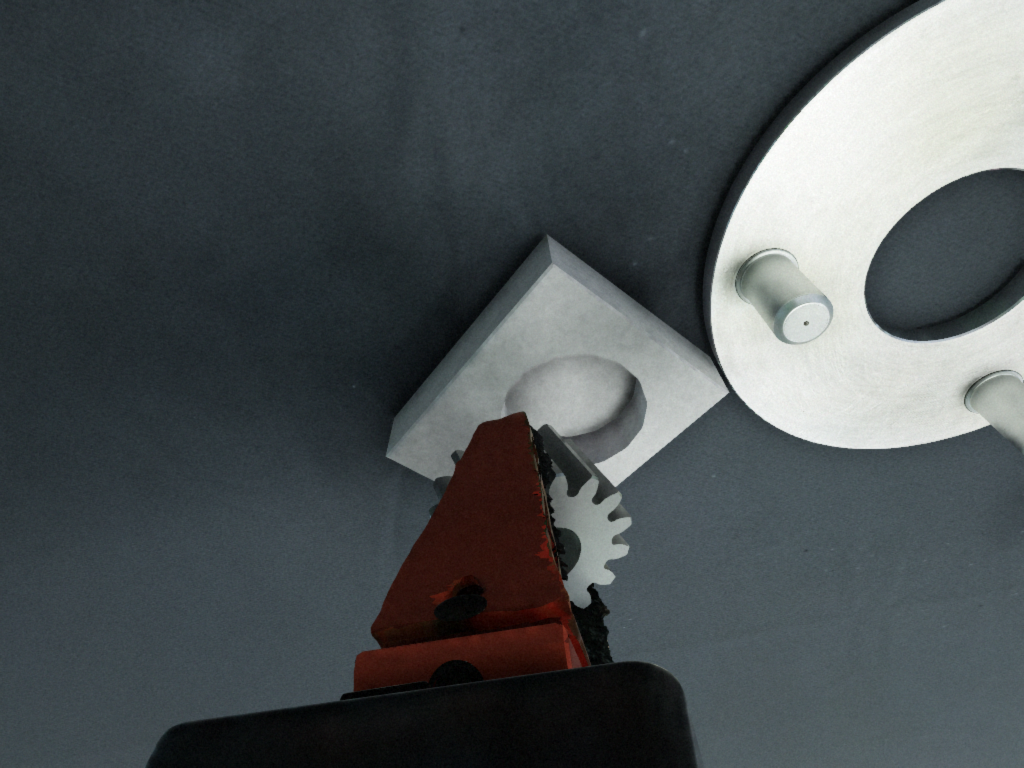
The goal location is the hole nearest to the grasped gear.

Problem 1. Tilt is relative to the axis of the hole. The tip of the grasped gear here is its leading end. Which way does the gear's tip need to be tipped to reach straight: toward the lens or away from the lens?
Toward the lens, by 9°.

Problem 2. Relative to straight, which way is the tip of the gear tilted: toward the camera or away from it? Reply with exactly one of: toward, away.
away

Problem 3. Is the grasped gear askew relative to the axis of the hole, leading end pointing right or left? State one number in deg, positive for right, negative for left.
-20

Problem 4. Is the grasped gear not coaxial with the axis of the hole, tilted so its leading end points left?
Yes

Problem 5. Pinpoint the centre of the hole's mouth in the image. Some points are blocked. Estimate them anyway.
[573, 415]

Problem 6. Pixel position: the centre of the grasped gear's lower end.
[509, 494]

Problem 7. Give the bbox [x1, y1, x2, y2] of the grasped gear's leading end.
[429, 420, 582, 561]

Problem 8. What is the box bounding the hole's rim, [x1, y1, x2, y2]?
[501, 354, 646, 467]

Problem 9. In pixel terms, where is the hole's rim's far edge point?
[576, 467]

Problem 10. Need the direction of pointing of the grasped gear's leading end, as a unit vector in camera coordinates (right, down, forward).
[-0.35, -0.39, 0.85]

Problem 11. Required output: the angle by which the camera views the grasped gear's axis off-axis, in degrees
40

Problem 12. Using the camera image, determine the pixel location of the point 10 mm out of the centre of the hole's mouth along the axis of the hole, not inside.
[577, 437]

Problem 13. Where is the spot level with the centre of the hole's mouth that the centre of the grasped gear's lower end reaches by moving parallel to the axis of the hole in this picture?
[507, 420]

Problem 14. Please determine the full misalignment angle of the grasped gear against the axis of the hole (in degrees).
22
